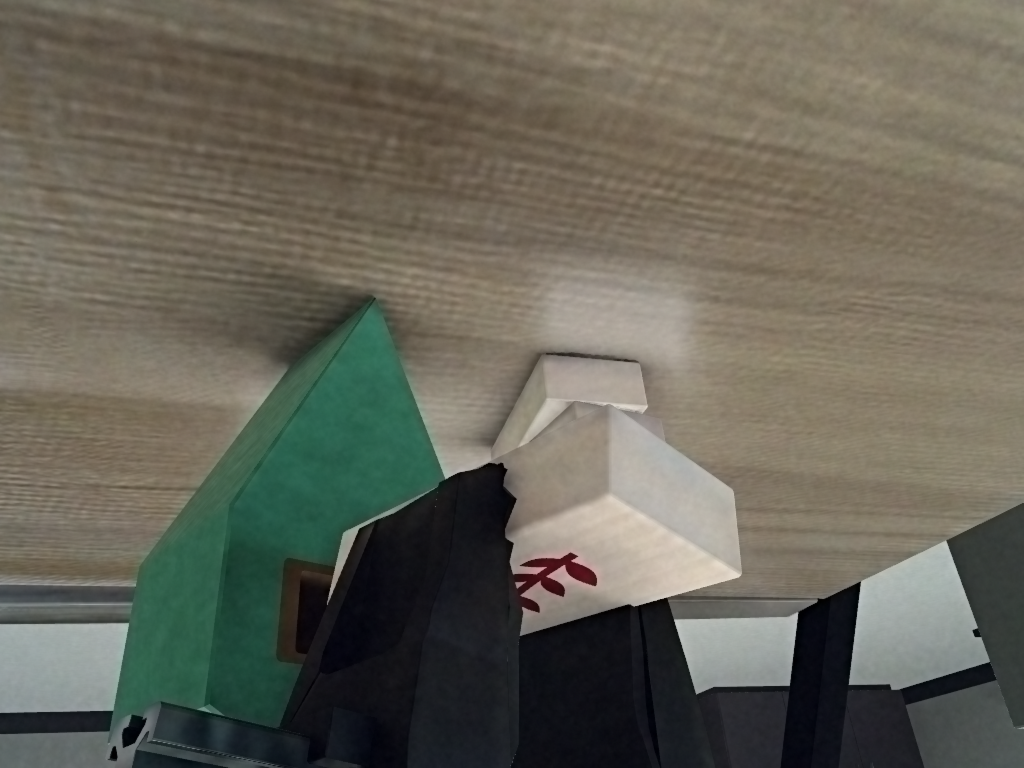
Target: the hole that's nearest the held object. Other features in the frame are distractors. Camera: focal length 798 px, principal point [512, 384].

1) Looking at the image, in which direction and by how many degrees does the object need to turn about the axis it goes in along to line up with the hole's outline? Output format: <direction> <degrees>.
counterclockwise 10
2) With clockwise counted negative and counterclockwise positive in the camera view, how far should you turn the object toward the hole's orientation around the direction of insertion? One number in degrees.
+10°
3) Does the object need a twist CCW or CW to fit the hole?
It needs a 10° twist CCW.
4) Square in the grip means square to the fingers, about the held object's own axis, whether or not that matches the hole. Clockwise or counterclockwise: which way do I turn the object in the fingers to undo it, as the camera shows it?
counterclockwise
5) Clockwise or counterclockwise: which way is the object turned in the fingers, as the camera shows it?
clockwise
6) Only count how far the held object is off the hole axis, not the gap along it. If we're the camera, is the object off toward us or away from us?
toward us
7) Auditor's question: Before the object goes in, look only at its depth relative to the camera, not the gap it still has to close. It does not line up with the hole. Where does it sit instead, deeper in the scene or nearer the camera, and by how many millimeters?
Nearer the camera, 2 mm
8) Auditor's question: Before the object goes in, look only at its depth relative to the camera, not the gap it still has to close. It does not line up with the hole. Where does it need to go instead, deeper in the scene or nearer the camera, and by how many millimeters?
Deeper in the scene, 2 mm
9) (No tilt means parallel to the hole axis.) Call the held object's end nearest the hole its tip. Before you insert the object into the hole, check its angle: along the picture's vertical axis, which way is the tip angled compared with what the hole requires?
Up
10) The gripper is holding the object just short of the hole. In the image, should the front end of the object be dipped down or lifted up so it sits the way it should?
down
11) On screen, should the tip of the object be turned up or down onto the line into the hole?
down
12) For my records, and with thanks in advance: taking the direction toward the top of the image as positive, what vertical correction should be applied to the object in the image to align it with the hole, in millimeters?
-2 mm
